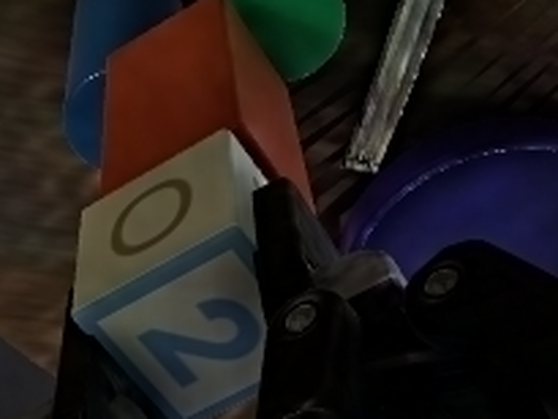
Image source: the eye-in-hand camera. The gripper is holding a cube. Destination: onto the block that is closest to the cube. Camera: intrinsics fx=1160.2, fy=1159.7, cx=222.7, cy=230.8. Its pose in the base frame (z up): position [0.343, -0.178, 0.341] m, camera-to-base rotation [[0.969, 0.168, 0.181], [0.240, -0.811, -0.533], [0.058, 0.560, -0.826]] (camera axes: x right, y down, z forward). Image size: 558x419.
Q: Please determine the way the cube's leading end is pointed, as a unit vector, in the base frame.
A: [0.01, 0.01, -1.00]
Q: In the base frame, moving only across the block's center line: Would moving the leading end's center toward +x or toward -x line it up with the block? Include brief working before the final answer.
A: Move to the right ≈ 2.2 mm, along [0.95, 0.30, 0.00]
Move further from the camera ≈ 0.0 mm, along [0.30, -0.95, 0.00]
x: 2.2 × 0.95 + 0.0 × 0.3 = 2.1 mm
Answer: +x
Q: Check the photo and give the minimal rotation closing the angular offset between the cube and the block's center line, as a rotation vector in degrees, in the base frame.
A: [0, 1, 0]
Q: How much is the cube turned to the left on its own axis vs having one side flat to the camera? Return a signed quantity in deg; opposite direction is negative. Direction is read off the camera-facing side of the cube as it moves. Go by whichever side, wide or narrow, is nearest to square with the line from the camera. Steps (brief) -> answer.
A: Across its leading end, its midline runs from (129, 267) to (273, 187)
Square to the camera, that would run from (113, 232) to (286, 223)
So it's rolled about 30° to the left
Answer: 30
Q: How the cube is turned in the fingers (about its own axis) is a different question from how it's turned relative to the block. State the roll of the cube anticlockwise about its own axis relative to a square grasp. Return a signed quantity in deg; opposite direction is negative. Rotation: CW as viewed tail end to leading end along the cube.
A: 1
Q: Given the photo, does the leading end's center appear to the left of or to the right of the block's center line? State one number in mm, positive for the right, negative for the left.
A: -2.2
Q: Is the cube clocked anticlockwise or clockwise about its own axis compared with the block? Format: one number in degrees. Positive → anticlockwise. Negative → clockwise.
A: 1
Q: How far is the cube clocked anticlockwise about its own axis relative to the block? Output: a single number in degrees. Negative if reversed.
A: 1
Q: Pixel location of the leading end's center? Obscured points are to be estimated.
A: (200, 227)
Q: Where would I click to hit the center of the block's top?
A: (211, 220)
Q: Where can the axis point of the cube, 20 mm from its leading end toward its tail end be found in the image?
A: (203, 296)
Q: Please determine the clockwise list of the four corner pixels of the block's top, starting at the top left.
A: (95, 201), (240, 119), (324, 239), (186, 311)
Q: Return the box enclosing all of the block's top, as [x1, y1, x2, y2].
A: [95, 119, 324, 311]
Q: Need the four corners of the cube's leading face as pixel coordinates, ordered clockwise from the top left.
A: (78, 208), (227, 123), (317, 246), (176, 321)
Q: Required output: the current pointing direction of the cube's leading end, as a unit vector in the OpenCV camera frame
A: [-0.05, -0.56, 0.82]
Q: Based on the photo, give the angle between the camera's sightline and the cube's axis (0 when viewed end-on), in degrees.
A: 34
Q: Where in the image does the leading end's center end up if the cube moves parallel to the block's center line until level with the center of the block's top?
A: (199, 221)
